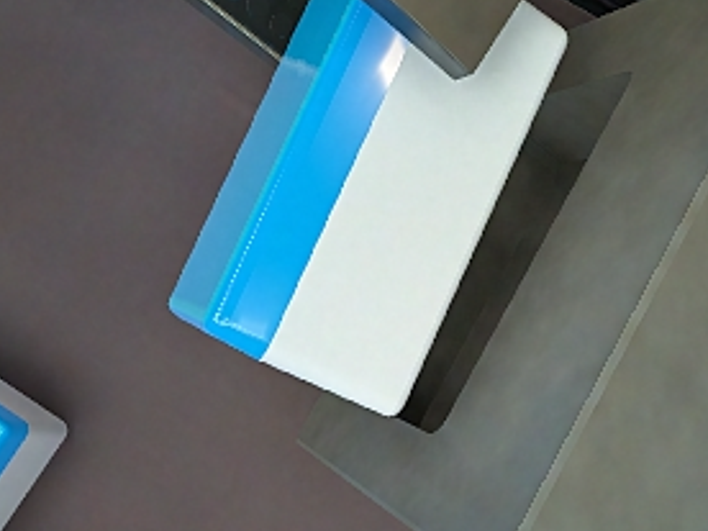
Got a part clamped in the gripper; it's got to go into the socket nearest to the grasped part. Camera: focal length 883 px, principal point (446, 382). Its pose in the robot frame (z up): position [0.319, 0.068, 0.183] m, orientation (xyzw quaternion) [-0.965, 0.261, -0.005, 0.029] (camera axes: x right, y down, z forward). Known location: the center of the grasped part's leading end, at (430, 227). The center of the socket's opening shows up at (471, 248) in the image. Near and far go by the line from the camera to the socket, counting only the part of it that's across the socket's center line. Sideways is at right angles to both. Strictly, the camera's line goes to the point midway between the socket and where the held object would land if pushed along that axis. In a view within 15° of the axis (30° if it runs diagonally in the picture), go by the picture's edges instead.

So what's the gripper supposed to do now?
Swing the part's tail end 5° up in the image, pivoting on its leading end. Move the part 1 mm up in the image and 2 mm away from the camera. Then slide it straight in.
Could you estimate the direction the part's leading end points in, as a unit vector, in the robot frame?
[0.52, -0.73, -0.45]
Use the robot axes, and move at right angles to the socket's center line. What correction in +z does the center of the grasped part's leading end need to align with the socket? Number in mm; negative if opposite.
-1
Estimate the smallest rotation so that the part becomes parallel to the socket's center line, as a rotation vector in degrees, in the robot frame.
[-1, 2, -5]
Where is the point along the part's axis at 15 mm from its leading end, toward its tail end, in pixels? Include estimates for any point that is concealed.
(334, 173)
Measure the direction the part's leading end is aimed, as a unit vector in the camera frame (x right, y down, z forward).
[0.82, 0.39, 0.42]
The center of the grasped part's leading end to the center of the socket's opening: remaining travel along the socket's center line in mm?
7 mm
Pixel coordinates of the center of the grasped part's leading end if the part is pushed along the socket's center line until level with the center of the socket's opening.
(471, 255)
